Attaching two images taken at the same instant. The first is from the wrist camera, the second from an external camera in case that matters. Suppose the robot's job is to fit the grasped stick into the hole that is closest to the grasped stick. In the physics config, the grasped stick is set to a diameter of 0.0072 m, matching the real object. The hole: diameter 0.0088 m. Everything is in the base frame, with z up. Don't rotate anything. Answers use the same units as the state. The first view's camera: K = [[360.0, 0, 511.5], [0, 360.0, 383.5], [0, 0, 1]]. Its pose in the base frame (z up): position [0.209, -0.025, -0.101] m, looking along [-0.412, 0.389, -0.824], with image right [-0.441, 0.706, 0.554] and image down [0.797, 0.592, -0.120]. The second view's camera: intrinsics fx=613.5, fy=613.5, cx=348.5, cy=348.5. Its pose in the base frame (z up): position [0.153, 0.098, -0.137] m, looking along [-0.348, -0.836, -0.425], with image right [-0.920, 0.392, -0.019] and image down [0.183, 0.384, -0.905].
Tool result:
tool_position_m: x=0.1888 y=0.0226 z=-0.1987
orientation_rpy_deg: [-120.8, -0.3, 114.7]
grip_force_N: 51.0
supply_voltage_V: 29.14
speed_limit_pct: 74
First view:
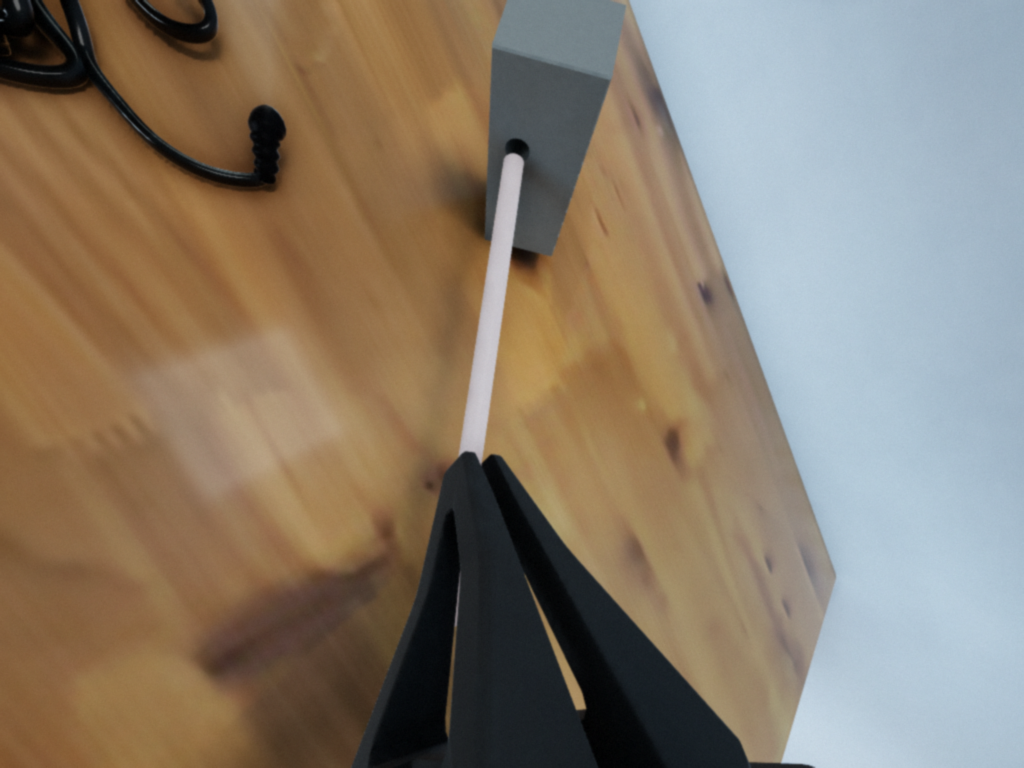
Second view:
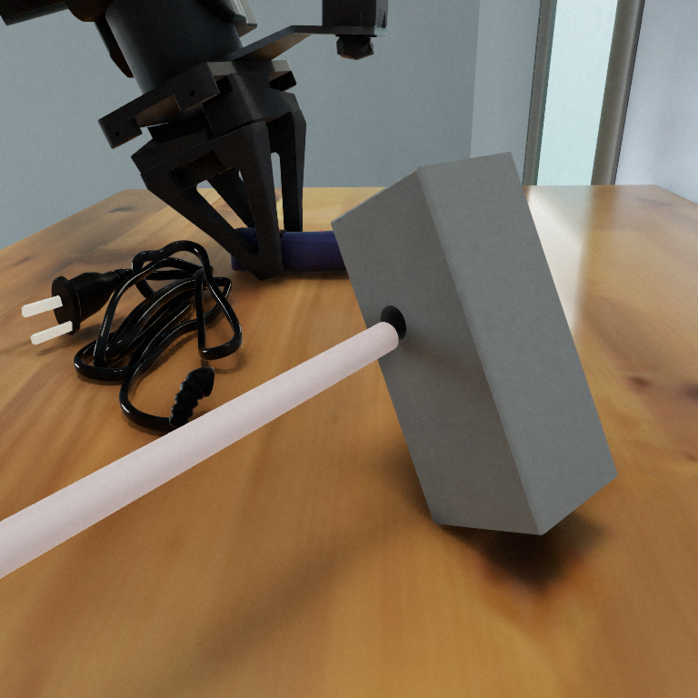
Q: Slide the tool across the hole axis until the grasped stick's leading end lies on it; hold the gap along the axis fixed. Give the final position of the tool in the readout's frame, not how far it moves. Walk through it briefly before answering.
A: Now at x=0.1888 y=0.0226 z=-0.1987
Move by x=0.0002 y=-0.0006 z=0.0022
x: 0.1888 + 0.0002 = 0.1890
y: 0.0226 - 0.0006 = 0.0220
z: -0.1987 + 0.0022 = -0.1965
Final answer: x=0.1890 y=0.0220 z=-0.1965
